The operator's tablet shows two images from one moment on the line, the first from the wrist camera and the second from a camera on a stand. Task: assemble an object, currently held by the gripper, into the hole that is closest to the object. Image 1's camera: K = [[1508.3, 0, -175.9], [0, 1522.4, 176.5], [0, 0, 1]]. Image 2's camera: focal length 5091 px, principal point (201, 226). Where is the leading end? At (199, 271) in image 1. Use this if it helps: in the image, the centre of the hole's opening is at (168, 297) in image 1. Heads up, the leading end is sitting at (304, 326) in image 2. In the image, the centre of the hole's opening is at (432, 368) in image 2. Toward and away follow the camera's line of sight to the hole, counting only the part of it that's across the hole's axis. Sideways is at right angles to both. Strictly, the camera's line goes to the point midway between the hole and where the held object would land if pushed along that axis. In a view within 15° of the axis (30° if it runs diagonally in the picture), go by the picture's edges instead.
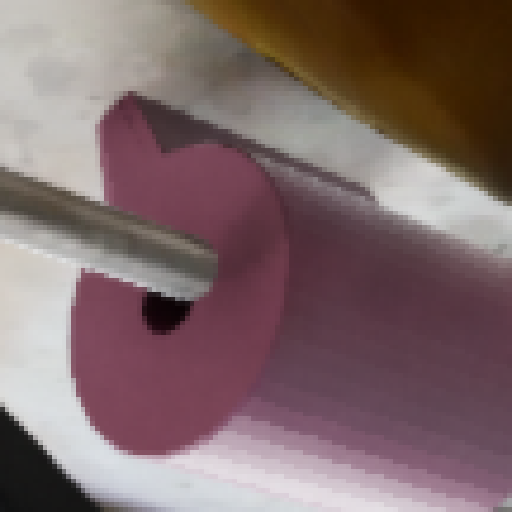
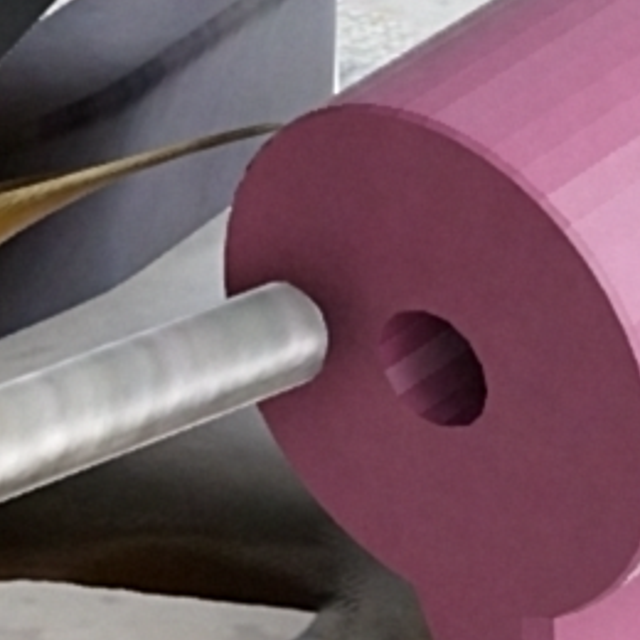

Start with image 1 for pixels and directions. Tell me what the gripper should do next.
Tilt the object's rear end 11 degrees away from the camera, pivoting on its leading end. Shift the object 4.2 mm down in the image and 8.3 mm away from the camera. Then push it straight in.
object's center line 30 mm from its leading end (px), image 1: (29, 205)
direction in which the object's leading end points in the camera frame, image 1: [0.77, 0.27, 0.58]
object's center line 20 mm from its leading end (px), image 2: (86, 406)
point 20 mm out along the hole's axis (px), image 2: (249, 492)
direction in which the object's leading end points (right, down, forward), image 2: [0.77, -0.27, 0.57]
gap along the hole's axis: 3.5 mm
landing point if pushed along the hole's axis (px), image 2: (335, 306)
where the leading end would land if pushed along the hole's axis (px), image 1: (221, 279)

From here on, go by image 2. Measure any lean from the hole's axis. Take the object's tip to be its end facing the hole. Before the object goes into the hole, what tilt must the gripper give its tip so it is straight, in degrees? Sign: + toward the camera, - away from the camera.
-2°

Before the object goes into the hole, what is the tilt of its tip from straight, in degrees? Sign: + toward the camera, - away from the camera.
+2°
